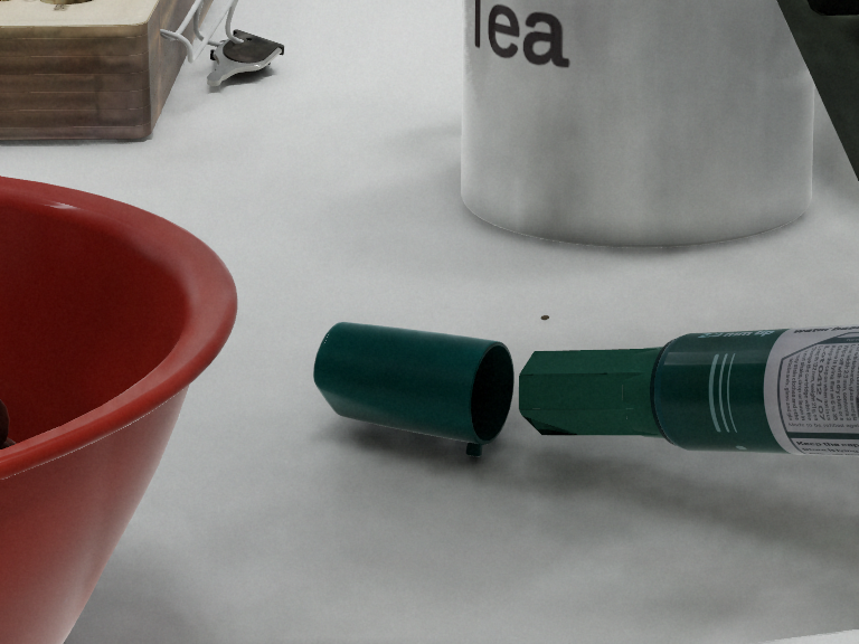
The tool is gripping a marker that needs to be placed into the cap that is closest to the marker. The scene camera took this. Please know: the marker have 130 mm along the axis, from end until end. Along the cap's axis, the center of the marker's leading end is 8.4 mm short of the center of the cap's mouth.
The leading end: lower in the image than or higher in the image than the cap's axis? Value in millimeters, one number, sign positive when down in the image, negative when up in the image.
-1

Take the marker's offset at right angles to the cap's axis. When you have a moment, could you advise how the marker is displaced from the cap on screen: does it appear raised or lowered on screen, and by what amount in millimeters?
Raised, 1 mm

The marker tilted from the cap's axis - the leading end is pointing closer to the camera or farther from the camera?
Farther

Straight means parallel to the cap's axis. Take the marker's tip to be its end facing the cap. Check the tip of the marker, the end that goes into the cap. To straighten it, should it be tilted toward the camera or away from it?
Toward the camera

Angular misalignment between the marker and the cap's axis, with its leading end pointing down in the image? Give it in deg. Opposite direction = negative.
8.0

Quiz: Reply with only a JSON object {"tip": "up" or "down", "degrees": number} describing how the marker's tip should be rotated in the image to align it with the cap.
{"tip": "up", "degrees": 8.0}

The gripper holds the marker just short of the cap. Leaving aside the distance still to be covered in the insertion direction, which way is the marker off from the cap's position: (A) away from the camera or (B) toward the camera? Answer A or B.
A

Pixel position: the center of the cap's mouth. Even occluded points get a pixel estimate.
(491, 393)

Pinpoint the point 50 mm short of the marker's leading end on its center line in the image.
(791, 391)

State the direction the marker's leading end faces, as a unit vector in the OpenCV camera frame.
[-0.77, 0.03, 0.63]

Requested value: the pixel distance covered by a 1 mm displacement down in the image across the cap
5.7

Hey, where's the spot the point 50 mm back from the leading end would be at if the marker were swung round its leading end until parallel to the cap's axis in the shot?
(816, 439)

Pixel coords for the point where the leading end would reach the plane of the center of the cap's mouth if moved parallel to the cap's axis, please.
(500, 386)

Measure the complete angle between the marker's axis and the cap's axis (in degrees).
15.9°
